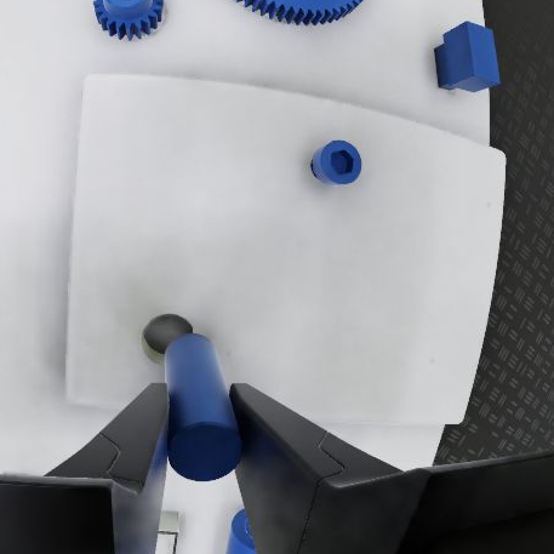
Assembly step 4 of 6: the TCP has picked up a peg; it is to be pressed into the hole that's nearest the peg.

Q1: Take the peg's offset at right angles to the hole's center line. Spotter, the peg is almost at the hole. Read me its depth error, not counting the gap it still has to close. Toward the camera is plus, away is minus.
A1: -5.1 mm
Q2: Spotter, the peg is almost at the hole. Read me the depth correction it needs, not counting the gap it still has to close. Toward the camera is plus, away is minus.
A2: +5.1 mm
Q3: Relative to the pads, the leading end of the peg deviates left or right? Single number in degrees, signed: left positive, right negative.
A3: -1
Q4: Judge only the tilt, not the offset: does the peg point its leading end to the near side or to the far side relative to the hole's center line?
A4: Near side
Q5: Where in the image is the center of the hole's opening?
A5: (169,340)
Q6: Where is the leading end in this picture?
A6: (190,356)
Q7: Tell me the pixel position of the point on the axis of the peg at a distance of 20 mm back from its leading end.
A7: (195,388)
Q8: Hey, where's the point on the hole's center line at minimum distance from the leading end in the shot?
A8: (169,344)
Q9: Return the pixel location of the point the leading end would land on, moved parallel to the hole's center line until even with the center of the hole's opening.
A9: (189,353)
